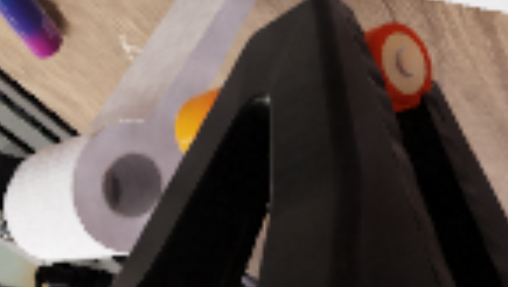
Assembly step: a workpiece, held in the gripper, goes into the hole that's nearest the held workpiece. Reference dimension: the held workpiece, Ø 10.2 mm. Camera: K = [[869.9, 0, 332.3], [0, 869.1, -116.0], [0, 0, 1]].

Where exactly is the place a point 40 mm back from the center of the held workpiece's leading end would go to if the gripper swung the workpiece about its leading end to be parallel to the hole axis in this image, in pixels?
(360,83)

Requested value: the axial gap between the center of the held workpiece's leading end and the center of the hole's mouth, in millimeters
32.4 mm

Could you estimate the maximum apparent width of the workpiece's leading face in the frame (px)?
69 px

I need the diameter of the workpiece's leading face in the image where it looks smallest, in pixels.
56 px

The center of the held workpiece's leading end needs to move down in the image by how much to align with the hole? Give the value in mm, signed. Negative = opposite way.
5.7

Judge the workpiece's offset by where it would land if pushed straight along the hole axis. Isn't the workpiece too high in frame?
Yes

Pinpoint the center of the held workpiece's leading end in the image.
(201,130)

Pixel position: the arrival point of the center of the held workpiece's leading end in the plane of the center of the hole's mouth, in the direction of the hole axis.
(117,154)

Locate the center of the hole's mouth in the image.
(133,184)

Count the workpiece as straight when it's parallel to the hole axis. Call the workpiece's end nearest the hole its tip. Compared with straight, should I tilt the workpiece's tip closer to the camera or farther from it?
Farther from the camera.

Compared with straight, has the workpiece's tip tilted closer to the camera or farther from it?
Closer to the camera.

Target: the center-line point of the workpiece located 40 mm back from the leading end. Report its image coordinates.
(384,69)

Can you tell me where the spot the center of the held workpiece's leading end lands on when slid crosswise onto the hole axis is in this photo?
(220,165)

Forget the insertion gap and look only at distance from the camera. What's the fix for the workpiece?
Move it away from the camera.

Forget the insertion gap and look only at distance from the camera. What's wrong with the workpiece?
Too close to the camera.
